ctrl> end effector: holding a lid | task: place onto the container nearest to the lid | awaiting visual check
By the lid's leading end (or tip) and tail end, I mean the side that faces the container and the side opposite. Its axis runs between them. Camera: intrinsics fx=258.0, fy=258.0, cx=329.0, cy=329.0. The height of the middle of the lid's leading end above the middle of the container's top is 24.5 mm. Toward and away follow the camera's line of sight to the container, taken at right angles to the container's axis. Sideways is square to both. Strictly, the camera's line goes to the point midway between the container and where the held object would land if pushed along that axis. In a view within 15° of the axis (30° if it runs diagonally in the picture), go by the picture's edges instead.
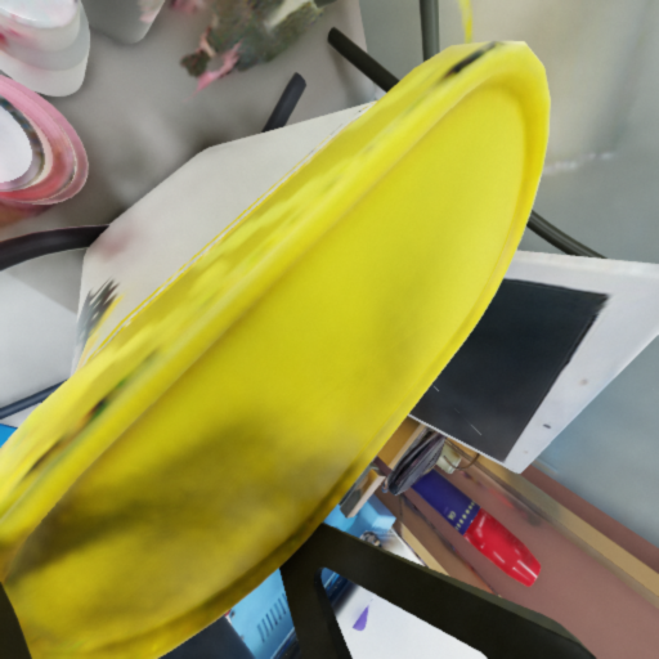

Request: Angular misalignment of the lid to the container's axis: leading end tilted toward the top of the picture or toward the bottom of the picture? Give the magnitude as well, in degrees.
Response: up, 1°

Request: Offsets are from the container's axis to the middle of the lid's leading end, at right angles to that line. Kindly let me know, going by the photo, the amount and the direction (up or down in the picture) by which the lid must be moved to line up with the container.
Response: Up, 4.8 mm

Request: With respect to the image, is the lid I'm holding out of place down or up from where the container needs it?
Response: down

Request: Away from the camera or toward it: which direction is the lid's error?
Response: Toward the camera.

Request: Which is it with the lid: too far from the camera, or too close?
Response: Too close to the camera, 6.9 mm.

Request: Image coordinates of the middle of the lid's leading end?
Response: [349, 347]

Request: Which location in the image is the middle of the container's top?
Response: [319, 310]

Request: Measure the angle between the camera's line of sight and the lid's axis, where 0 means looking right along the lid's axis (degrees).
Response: 56°

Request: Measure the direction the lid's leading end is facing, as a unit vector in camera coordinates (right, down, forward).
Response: [-0.64, -0.43, 0.64]

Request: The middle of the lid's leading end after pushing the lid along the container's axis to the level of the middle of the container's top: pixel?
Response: [300, 314]

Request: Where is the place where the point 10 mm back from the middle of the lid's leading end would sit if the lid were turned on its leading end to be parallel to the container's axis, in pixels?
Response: [377, 366]
